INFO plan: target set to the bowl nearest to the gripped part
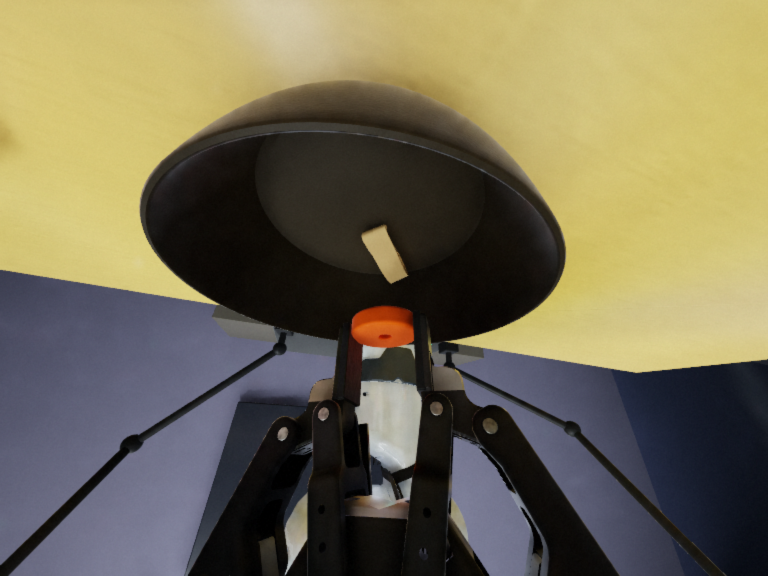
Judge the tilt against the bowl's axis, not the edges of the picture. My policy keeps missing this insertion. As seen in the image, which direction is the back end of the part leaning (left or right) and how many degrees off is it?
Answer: Right, 4 degrees

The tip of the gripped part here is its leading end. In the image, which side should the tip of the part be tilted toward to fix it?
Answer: Right

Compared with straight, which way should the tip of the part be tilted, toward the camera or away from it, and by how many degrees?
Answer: Toward the camera, 6°

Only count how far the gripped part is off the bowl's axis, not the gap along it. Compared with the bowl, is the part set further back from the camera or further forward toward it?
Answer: Further back

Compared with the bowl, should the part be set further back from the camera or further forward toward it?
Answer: Further forward

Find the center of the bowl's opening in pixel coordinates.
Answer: [360, 301]

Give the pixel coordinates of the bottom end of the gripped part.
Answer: [384, 320]

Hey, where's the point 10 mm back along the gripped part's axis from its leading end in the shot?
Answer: [385, 337]

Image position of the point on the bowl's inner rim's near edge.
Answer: [355, 135]

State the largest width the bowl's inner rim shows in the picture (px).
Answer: 411

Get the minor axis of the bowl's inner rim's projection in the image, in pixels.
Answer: 202

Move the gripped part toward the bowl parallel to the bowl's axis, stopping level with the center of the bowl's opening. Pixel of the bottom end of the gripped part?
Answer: [385, 315]

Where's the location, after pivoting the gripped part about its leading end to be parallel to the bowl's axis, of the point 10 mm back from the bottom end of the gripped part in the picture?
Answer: [383, 337]
